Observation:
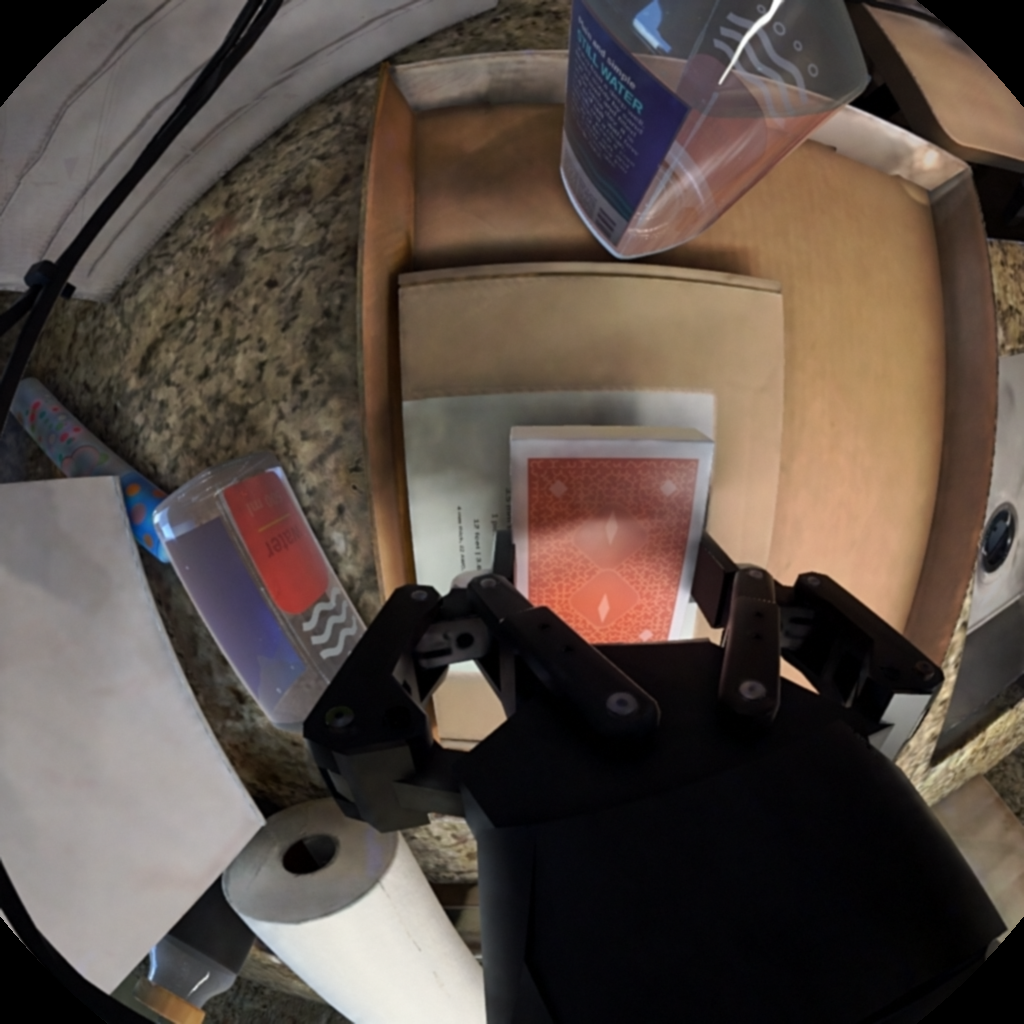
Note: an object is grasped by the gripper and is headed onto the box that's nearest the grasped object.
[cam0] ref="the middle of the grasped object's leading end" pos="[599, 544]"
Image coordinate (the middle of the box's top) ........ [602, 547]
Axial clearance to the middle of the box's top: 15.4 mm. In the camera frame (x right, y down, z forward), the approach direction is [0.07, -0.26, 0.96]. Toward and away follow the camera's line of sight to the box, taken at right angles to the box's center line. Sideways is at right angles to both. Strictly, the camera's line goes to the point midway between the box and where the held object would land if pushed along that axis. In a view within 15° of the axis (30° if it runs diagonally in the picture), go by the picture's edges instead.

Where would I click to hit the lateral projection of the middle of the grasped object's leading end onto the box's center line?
[606, 561]
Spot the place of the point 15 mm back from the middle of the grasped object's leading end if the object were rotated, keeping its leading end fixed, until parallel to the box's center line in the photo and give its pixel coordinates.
[604, 558]
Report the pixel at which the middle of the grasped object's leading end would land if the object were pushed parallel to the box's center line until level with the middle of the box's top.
[595, 532]
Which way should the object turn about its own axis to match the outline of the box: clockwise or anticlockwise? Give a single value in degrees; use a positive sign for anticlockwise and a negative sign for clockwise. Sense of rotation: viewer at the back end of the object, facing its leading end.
+1
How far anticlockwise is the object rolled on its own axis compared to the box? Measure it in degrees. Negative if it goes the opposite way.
-1
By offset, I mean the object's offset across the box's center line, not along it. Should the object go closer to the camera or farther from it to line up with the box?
Farther
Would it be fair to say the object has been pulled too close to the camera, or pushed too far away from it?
pulled
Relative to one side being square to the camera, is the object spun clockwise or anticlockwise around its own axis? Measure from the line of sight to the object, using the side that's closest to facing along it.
clockwise
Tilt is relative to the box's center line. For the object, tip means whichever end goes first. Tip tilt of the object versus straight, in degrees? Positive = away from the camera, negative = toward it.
-9°
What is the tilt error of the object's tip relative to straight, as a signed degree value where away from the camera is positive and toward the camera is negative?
-9°
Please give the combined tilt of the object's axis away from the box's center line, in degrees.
9°
